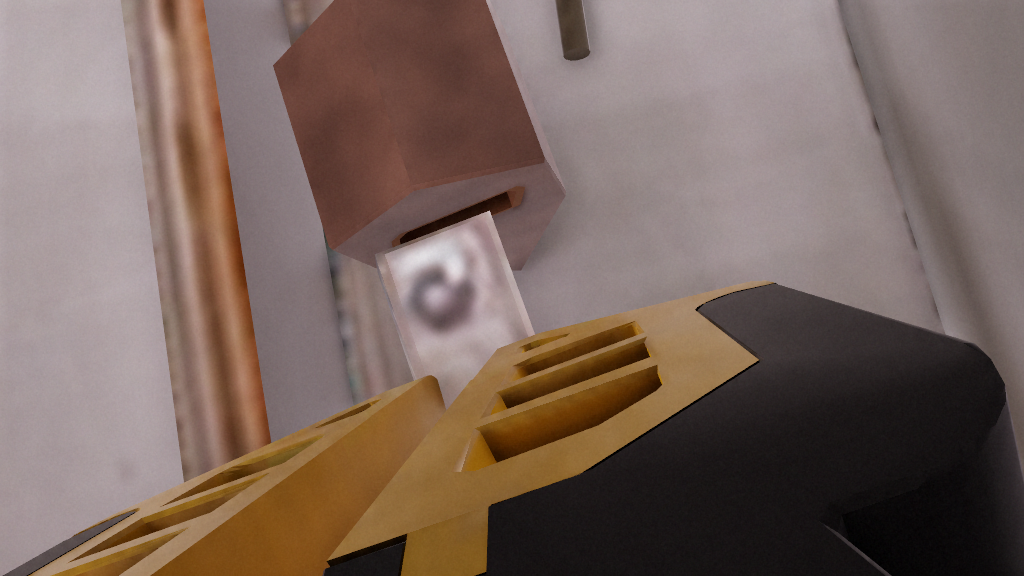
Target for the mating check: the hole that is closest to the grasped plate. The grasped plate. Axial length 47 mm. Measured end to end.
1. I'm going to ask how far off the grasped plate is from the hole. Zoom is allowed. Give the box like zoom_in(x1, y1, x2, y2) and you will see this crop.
zoom_in(200, 0, 590, 390)
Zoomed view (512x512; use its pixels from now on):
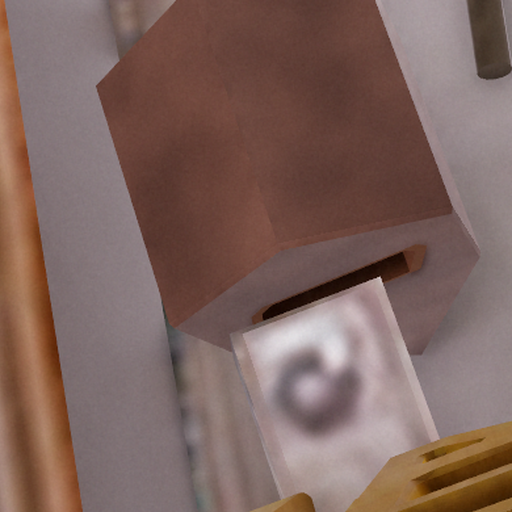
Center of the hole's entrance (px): (335,290)
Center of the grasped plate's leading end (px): (299,309)
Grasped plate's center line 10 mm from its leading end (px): (335,411)
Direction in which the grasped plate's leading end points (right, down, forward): [-0.34, -0.93, 0.16]
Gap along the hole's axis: 0.0039 m
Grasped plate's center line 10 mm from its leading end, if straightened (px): (333,411)
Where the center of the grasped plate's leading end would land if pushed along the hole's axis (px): (286,270)
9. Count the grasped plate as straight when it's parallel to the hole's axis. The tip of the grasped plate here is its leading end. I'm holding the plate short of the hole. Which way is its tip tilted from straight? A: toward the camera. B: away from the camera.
A
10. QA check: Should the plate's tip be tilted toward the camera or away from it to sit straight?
The tip should be tilted 2° away from the camera.
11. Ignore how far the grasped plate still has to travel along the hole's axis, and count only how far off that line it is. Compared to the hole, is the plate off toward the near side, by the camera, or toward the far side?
Toward the near side, 10.7 mm.
